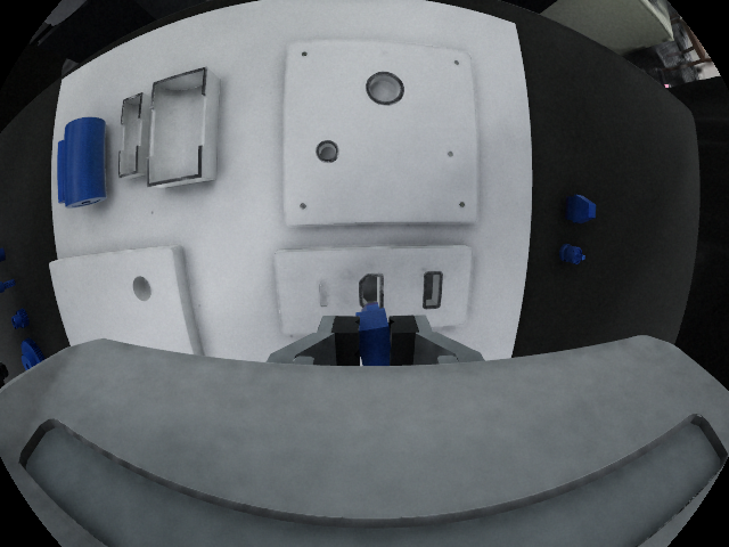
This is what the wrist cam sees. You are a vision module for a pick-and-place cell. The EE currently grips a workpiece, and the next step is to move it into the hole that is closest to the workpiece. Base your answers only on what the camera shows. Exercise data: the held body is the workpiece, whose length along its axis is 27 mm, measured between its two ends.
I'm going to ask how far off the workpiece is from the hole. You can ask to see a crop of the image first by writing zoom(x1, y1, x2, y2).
zoom(300, 250, 420, 370)
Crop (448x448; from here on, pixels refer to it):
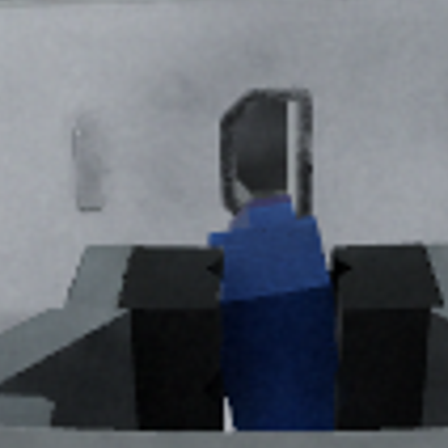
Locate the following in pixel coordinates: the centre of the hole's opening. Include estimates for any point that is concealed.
(266, 160)
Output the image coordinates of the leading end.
(268, 262)
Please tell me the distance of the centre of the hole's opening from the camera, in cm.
16.2 cm
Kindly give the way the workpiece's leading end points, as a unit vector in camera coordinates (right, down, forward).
[-0.06, -0.29, 0.96]
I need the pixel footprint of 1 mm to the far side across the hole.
6.1
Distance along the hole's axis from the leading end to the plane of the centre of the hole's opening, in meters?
0.0336 m
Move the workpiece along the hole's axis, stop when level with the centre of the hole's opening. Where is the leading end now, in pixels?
(243, 174)
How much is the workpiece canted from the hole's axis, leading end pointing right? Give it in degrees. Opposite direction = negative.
2
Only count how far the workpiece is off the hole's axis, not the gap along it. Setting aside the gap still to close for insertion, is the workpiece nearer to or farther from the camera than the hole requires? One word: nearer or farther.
farther
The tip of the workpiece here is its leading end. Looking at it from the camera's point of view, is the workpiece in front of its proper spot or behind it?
behind
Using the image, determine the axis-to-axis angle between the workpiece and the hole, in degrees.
3 degrees
